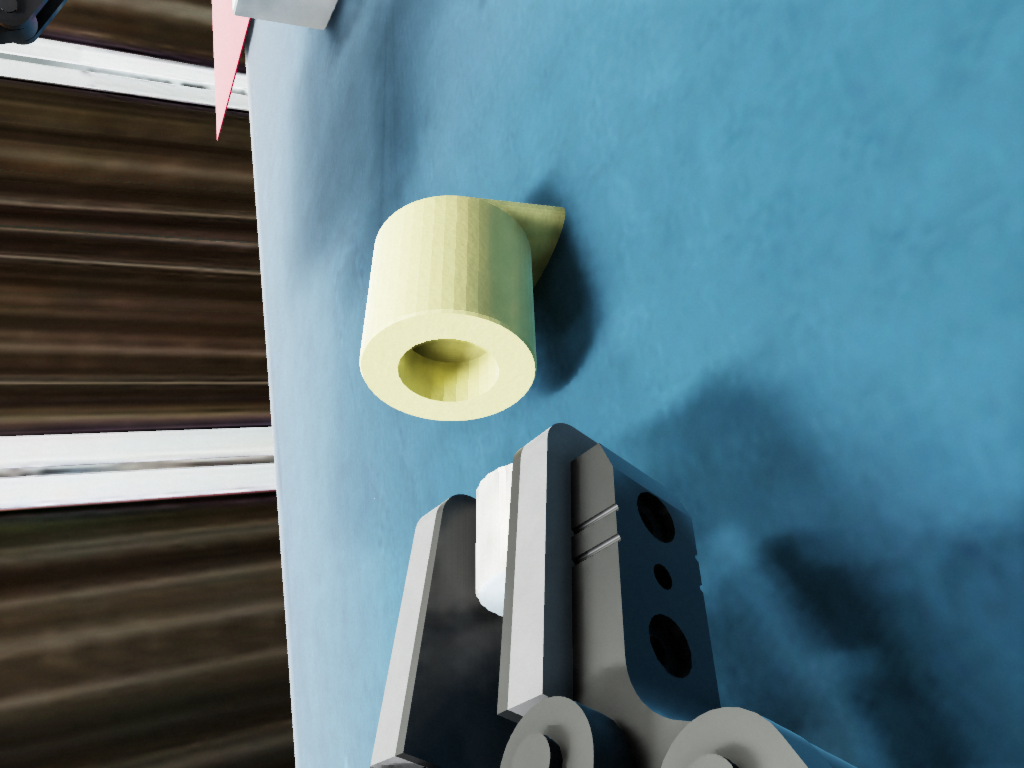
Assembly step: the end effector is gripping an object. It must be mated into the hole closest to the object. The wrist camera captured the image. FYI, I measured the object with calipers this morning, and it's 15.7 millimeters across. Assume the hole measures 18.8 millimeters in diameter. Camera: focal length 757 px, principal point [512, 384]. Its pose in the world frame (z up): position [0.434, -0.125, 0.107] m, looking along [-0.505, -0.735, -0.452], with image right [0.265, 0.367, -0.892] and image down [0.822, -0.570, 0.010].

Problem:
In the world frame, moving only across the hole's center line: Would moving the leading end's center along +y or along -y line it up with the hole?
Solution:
-y
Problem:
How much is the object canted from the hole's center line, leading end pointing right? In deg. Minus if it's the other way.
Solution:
0
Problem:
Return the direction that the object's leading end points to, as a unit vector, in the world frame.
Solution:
[-0.95, -0.09, -0.29]
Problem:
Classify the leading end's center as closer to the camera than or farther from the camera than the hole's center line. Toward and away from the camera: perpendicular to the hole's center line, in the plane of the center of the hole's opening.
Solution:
closer
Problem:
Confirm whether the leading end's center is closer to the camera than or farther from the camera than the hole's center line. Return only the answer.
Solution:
closer
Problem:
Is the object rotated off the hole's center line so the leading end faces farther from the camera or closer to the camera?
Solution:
farther
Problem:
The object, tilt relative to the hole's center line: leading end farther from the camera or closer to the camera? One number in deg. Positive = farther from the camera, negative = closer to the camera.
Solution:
6
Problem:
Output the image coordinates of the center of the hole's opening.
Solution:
[448, 372]
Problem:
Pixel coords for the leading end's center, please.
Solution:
[530, 492]
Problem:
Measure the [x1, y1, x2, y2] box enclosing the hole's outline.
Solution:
[397, 339, 499, 401]
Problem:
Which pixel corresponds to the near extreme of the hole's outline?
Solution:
[446, 338]
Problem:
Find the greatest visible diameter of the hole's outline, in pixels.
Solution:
102 px
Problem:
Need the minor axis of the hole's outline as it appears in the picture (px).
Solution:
62 px
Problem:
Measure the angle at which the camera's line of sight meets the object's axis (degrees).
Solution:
55 deg
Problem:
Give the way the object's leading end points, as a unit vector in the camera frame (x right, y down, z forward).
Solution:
[-0.03, -0.73, 0.68]
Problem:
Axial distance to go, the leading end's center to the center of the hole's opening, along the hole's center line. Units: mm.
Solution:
33.3 mm
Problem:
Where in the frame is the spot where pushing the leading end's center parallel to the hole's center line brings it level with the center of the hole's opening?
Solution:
[523, 322]
